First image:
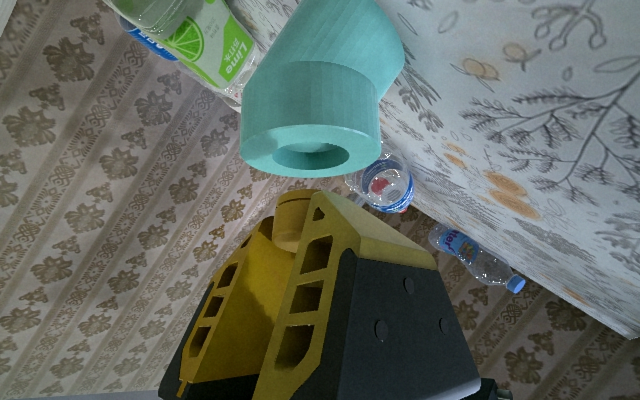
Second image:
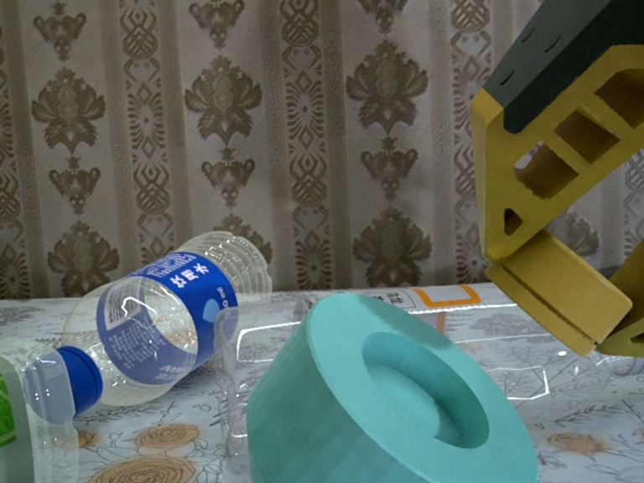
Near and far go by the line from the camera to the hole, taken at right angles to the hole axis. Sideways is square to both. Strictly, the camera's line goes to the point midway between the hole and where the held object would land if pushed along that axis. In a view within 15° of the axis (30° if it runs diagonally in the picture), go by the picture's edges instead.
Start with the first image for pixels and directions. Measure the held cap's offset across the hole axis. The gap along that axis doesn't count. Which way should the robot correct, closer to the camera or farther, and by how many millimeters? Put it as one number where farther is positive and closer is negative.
+14.9 mm

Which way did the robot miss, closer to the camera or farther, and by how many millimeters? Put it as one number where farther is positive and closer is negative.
-14.9 mm

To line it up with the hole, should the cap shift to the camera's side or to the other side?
the other side

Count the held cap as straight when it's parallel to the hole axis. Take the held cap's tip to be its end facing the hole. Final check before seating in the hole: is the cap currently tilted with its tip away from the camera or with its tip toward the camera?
It is tilted with its tip 13° away from the camera.

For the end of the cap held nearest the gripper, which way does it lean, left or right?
left

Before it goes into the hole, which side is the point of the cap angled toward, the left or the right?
It's angled toward the right.

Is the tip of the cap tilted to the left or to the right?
The tip is tilted to the right.

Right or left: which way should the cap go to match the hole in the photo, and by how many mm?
Left, 1.0 mm

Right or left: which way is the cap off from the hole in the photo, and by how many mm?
Right, 1.0 mm

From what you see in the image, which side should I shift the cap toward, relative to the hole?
The left
